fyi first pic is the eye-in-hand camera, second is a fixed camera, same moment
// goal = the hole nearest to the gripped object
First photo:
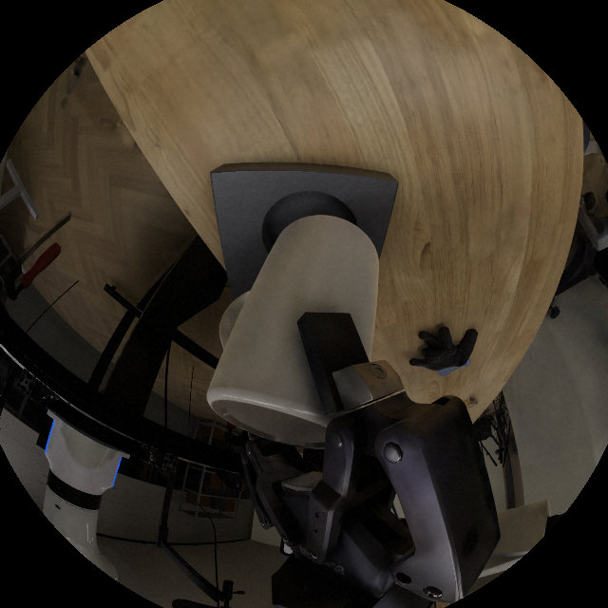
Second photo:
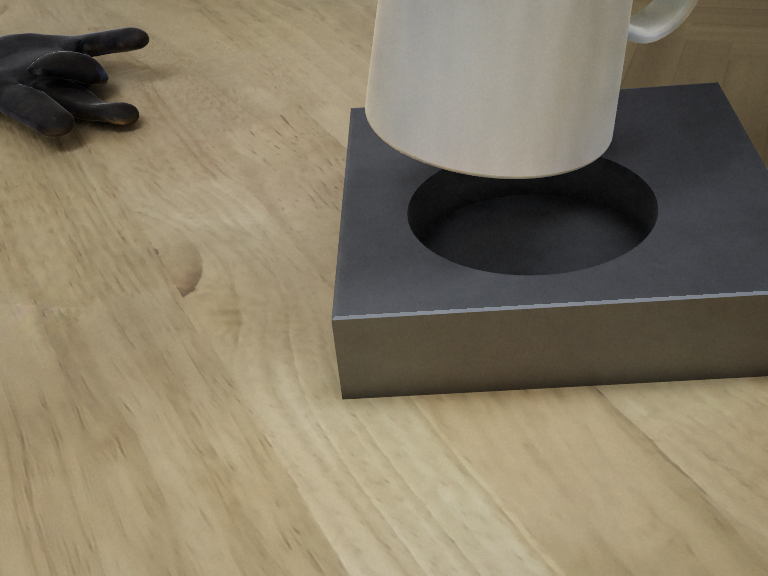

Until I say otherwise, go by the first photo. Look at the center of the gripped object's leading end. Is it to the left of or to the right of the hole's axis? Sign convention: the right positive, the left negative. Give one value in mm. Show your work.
Leading end at (325, 263), hole at (310, 237)
Gap along the axis ≈ 32.3 mm
Pushed straight in, it lands at (325, 243)
Its miss has a component of 15.2 px to the right
Scale that way ≈ 1.12 px/mm
Offset = 15.2 / 1.12 = 13.6 mm
Final answer: 13.6
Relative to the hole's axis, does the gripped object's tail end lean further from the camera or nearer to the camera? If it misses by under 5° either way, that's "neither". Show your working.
If it were straight, the gripped object would be seen about 35° from end-on
It's seen about 35° from end-on
Its tail end leans 35 - 35 = 0°
Final answer: neither
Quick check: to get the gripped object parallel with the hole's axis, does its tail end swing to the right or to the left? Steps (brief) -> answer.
Leading end at (325, 263)
50 mm back along its center line: (312, 307)
If it were straight, that would be at (324, 309)
The difference has a component of 12.1 px to the left
At about 1.59 px/mm, that's 12.1 / 1.59 = 7.6 mm
Its tail end leans asin(7.6 / 50) = 9° that way, so its leading end points to the right
Final answer: Right
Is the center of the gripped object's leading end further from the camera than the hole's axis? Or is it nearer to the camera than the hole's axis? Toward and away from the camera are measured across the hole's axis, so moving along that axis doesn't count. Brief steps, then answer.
The first photo: leading end at (325, 263), hole at (310, 237)
The second photo: leading end at (488, 119), hole at (530, 206)
Let g be the gap along the axis, d the offset away from the first photo's camera, and s the offset to the right in the first photo
s ≈ 13.6 mm
In the first photo it looks 19.7 mm out along the axis: 0.48 g + 0.88 d - 0.06 s = 19.7
In the second photo it looks 29.8 mm out along the axis: 0.86 g + 0.51 d - 0.06 s = 29.8
Solving: g = 32.2 mm, d = 5.8 mm
Final answer: Further
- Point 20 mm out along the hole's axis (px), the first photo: (308, 248)
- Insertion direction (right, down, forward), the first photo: [0.07, -0.71, 0.70]
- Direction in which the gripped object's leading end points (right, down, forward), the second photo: [-0.07, 0.81, 0.58]
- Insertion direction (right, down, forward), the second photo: [0.08, 0.82, 0.57]
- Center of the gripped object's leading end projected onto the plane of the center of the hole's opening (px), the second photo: (490, 201)
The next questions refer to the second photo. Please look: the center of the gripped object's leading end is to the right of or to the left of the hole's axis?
Left
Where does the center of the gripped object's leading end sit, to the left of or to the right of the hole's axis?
Left
